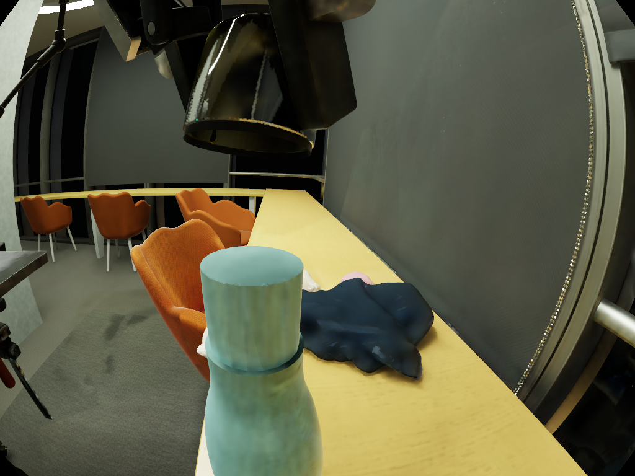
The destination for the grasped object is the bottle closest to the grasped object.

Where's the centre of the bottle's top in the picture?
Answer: [251, 261]
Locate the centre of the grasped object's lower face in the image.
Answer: [246, 148]
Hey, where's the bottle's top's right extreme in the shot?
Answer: [303, 261]
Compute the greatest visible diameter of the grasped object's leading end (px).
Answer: 128
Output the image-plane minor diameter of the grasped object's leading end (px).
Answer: 22
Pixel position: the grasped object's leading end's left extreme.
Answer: [184, 141]
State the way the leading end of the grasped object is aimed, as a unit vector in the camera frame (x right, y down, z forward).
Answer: [-0.14, 0.98, 0.13]
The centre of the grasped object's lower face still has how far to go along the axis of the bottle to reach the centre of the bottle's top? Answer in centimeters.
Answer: 3.38 cm
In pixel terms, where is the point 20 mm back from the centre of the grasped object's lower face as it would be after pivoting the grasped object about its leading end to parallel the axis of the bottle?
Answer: [252, 80]
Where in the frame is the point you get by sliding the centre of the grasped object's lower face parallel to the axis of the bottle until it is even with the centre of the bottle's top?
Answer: [244, 262]
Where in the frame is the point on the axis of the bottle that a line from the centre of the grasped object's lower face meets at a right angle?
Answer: [254, 148]
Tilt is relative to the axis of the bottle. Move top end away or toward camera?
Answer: toward
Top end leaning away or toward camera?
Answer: away
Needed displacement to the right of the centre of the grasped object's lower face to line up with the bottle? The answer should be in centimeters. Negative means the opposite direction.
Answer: 0.23
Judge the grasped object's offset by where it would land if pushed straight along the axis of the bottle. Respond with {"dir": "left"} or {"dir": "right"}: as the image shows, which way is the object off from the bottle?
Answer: {"dir": "left"}
